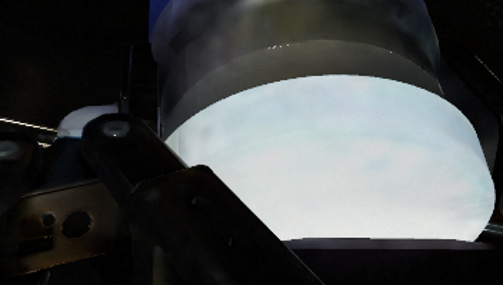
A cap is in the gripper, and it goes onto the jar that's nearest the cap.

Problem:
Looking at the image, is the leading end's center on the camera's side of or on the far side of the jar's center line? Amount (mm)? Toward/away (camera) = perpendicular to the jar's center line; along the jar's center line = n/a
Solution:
far side, 4.7 mm
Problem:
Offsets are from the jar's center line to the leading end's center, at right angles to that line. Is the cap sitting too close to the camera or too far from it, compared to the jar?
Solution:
Too far
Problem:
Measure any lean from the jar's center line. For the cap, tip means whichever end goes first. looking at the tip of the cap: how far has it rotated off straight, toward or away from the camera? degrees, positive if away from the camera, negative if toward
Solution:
-3°
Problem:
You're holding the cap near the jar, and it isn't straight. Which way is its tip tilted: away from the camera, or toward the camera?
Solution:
toward
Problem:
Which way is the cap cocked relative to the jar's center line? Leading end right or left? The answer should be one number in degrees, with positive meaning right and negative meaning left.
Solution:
1
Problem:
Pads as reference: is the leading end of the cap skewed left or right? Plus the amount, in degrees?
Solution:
left, 1 degree
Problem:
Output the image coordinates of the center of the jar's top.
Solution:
(303, 143)
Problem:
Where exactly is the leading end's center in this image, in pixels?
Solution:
(310, 177)
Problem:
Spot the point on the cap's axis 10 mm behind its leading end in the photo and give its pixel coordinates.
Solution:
(318, 222)
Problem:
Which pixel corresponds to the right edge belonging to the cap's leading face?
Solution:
(478, 153)
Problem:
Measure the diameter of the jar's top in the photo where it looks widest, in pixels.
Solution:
289 px
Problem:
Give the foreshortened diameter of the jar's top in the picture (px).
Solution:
176 px
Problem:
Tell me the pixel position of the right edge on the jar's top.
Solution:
(450, 120)
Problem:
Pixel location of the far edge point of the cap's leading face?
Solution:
(324, 250)
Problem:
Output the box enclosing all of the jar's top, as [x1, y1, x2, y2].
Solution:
[162, 42, 448, 220]
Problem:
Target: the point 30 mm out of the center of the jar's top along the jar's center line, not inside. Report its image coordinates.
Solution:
(330, 283)
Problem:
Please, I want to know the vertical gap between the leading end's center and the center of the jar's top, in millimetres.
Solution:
5.1 mm
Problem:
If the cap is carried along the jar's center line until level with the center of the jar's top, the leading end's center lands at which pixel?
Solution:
(306, 156)
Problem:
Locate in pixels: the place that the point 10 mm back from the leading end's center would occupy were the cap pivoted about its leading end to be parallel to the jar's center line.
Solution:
(318, 220)
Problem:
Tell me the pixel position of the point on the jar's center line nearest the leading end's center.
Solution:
(307, 163)
